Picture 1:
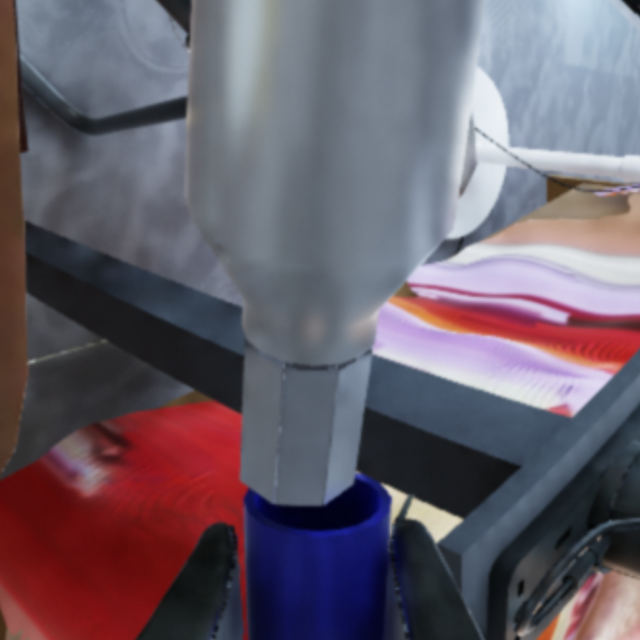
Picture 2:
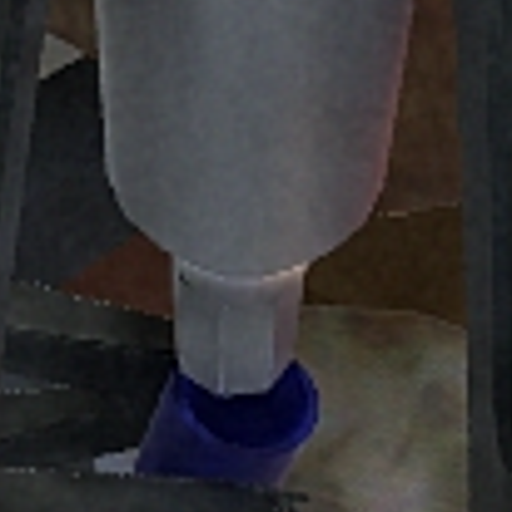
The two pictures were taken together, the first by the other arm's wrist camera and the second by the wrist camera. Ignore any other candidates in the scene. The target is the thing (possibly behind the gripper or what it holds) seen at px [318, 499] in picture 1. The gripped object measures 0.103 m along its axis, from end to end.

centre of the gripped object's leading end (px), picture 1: [296, 467]
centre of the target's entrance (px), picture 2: [246, 394]
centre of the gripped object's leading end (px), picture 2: [233, 346]
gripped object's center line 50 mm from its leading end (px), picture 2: [247, 25]
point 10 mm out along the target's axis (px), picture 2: [271, 344]
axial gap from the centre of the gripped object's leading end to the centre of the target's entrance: 5.8 mm
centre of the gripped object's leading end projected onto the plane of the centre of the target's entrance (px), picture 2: [220, 374]
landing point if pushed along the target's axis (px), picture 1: [296, 510]
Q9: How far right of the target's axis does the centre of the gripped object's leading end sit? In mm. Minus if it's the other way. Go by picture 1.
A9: -2.6
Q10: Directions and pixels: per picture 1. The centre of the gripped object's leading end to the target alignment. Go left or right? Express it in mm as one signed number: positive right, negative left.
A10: 2.6
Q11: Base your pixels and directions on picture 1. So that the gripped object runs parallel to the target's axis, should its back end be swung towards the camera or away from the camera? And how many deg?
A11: away, 15°
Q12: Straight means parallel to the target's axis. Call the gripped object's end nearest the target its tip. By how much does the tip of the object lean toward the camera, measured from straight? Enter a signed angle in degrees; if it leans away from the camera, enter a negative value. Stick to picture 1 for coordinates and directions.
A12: -15°
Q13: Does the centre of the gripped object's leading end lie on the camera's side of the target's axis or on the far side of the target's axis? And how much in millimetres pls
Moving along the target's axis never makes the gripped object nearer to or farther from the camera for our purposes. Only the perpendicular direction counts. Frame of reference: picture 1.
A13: camera's side, 2.8 mm
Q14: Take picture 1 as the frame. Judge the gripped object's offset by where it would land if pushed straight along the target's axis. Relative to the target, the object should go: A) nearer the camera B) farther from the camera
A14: B
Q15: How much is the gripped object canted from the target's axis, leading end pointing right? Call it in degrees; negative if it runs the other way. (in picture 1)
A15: -4
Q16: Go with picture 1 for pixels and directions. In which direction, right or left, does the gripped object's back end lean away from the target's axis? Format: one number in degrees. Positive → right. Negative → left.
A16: 4
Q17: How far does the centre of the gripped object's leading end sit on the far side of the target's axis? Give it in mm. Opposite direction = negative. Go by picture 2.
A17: 1.0
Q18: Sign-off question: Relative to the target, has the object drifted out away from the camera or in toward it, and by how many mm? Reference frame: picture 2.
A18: Out away from the camera, 1.0 mm
